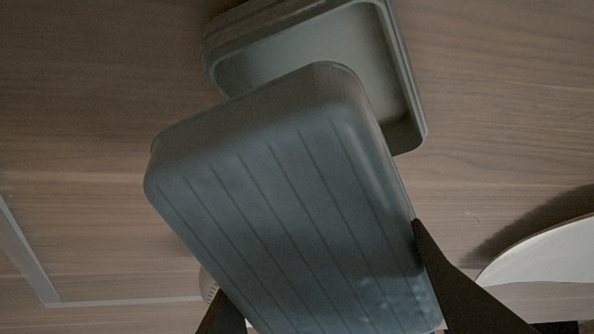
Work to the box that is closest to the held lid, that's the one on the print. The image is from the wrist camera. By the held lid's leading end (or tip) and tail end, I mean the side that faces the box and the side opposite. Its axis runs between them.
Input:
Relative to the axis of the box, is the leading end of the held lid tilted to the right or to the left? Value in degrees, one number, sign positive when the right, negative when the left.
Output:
4
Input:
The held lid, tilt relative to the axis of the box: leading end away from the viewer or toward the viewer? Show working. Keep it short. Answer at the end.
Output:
If it were straight, the held lid would be seen about 66° from end-on
It's seen about 42° from end-on
Its tail end leans 66 - 42 = 24° toward the viewer, so its leading end points away from the viewer
Answer: Away
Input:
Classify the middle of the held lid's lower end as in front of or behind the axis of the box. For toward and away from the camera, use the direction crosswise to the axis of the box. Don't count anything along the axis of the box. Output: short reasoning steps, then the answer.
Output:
Leading end at (308, 221), box at (332, 113)
Gap along the axis ≈ 56.9 mm
Pushed straight on, it lands at (290, 108)
Its miss has a component of 13.7 px toward the viewer
Scale that way ≈ 1.34 px/mm
Offset = 13.7 / 1.34 = 10.2 mm
Answer: In front
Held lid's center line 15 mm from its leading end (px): (308, 248)
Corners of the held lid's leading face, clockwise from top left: (136, 139), (347, 46), (445, 287), (283, 330)
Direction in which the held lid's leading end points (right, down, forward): [0.03, -0.60, 0.80]
